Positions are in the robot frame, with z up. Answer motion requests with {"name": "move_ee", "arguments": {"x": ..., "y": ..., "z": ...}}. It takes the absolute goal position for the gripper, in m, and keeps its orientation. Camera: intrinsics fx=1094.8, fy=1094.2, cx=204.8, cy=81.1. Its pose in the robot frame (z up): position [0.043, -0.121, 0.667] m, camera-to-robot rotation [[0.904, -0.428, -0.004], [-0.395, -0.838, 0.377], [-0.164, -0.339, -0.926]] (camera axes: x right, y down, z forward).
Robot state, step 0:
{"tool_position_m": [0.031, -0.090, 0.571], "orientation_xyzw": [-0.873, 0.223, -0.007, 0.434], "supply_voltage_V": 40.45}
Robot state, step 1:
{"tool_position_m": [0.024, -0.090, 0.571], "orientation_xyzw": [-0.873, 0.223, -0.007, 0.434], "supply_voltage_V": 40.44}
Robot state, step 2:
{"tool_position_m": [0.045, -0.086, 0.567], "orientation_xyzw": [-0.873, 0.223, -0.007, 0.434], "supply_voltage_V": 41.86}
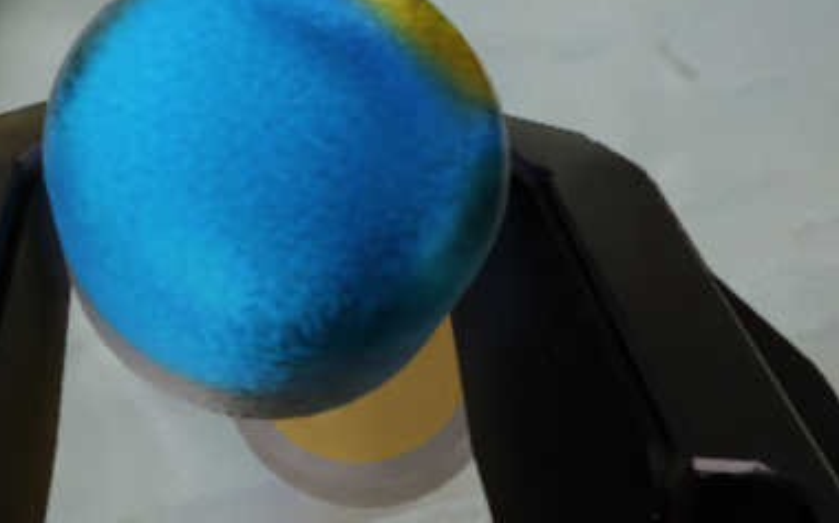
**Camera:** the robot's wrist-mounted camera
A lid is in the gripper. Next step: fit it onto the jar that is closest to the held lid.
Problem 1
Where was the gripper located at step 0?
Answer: [0.031, -0.090, 0.571]
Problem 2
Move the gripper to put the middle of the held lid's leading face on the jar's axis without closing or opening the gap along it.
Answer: {"name": "move_ee", "arguments": {"x": 0.048, "y": -0.096, "z": 0.567}}
